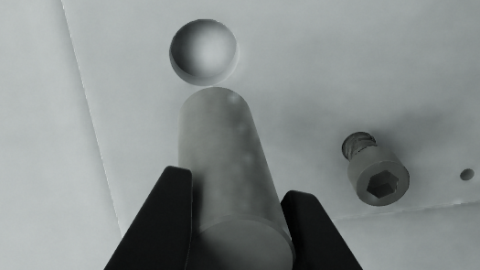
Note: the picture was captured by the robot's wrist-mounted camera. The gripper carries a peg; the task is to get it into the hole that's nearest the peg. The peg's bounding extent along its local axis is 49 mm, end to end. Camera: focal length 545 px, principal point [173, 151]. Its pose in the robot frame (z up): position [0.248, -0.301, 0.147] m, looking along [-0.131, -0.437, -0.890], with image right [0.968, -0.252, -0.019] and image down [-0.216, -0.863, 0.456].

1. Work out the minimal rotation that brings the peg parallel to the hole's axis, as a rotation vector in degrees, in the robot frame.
[0, -1, 0]
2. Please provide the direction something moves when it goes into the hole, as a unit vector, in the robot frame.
[0.00, 0.00, -1.00]
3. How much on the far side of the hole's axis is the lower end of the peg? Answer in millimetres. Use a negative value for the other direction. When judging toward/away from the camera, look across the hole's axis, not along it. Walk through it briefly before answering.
Leading end at [214, 121], hole at [204, 53]
Gap along the axis ≈ 23.4 mm
Pushed straight in, it lands at [210, 83]
Its miss has a component of 30.4 px away from the camera
Scale that way ≈ 3.79 px/mm
Offset = 30.4 / 3.79 = 8.0 mm
=> 8.0
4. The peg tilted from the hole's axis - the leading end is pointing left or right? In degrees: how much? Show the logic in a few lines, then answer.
Leading end at [214, 121]
30 mm back along its center line: [225, 192]
If it were straight, that would be at [222, 193]
The difference has a component of 3.1 px right
At about 5.94 px/mm, that's 3.1 / 5.94 = 0.5 mm
Its back end leans asin(0.5 / 30) = 1° that way, so its leading end points left
=> 1° left
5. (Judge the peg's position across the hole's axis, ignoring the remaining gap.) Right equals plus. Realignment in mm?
-0.6 mm
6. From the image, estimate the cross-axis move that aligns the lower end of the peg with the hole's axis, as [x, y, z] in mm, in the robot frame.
[0.3, 8.1, 0.0]
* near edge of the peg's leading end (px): [210, 86]
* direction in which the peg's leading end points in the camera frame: [0.00, -0.45, 0.89]
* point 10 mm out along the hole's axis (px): [205, 66]
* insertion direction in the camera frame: [0.02, -0.46, 0.89]
